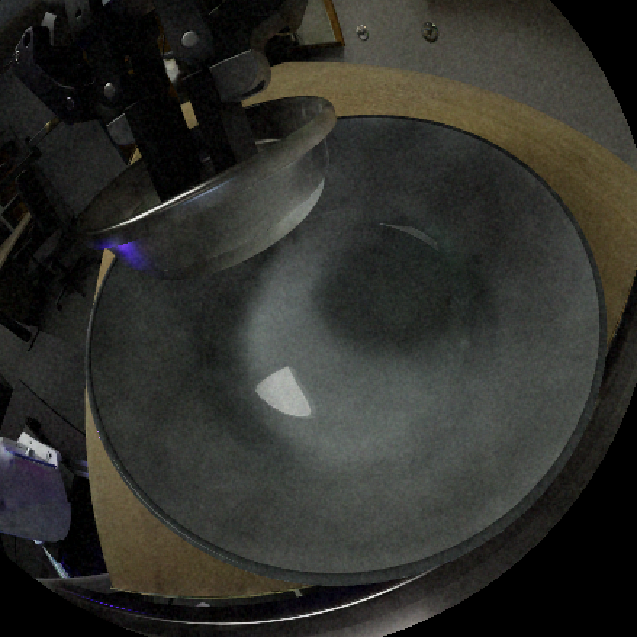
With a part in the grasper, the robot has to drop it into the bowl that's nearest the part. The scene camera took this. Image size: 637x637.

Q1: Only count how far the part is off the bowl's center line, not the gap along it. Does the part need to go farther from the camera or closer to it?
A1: Closer to the camera, by 16.0 mm.
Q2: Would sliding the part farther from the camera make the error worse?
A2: Yes
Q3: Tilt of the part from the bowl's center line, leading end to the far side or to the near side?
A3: near side
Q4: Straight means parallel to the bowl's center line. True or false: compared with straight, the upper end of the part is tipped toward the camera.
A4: False
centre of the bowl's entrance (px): (319, 220)
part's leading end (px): (224, 208)
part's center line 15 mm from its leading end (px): (204, 169)
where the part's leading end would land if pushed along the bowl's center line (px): (232, 222)
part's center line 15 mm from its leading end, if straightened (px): (204, 171)
